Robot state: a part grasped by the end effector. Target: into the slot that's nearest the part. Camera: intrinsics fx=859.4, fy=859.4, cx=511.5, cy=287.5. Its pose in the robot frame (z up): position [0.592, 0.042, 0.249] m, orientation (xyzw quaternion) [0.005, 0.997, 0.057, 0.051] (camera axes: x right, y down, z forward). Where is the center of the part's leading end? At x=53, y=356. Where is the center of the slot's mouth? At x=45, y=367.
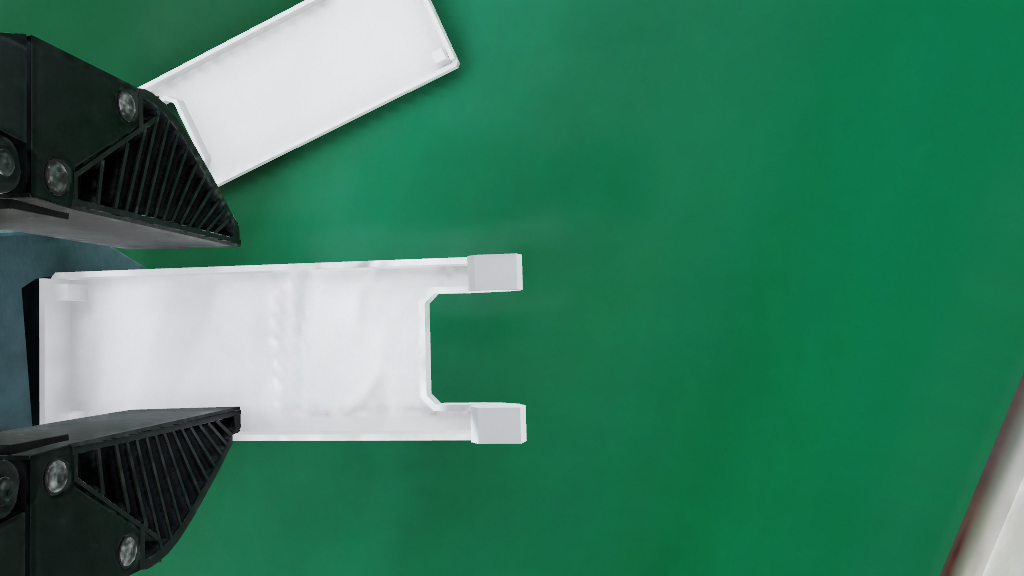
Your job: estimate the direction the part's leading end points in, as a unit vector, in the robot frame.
[1.00, 0.03, -0.05]
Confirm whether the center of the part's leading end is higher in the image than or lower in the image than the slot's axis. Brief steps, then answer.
Leading end at x=53, y=356, slot at x=45, y=367
Gap along the axis ≈ 0.7 mm
Pushed straight in, it lands at x=50, y=356
Its miss has a component of 11.3 px up in the image
Scale that way ≈ 4.5 px/mm
Offset = 11.3 / 4.5 = 2.5 mm
So: Higher
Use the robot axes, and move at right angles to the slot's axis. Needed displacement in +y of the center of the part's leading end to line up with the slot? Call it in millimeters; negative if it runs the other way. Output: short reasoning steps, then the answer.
Move down in the image ≈ 2.5 mm, along [0.00, 0.98, 0.20]
Move away from the camera ≈ -1.6 mm, along [0.00, 0.20, -0.98]
y: 2.5 × 0.98 + -1.6 × 0.2 = 2.1 mm
So: 2.1
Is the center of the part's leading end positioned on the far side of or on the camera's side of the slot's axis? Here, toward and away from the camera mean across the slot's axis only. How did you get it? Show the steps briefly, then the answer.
Leading end at x=53, y=356, slot at x=45, y=367
Gap along the axis ≈ 0.7 mm
Pushed straight in, it lands at x=50, y=356
Its miss has a component of 4.4 px away from the camera
Scale that way ≈ 2.85 px/mm
Offset = 4.4 / 2.85 = 1.5 mm
So: Far side
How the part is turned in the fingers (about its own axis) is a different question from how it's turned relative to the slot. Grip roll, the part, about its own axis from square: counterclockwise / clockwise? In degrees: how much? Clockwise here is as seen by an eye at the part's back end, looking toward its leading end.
0°
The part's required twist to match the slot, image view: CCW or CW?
CCW
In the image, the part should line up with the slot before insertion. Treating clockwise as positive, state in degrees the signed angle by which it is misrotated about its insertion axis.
+8°
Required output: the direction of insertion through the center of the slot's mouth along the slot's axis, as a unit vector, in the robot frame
[1.00, 0.00, 0.00]
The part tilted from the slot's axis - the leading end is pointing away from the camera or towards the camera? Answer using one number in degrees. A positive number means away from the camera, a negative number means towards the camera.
3
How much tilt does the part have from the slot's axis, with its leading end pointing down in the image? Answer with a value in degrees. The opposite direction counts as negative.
1
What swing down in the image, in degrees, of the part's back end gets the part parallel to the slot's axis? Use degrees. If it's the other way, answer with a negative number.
1
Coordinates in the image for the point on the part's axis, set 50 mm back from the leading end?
x=263, y=352
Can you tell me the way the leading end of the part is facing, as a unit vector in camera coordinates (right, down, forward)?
[-0.99, 0.03, 0.16]
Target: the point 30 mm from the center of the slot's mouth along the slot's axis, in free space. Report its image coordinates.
x=174, y=368
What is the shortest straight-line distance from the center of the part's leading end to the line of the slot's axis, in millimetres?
3.0 mm
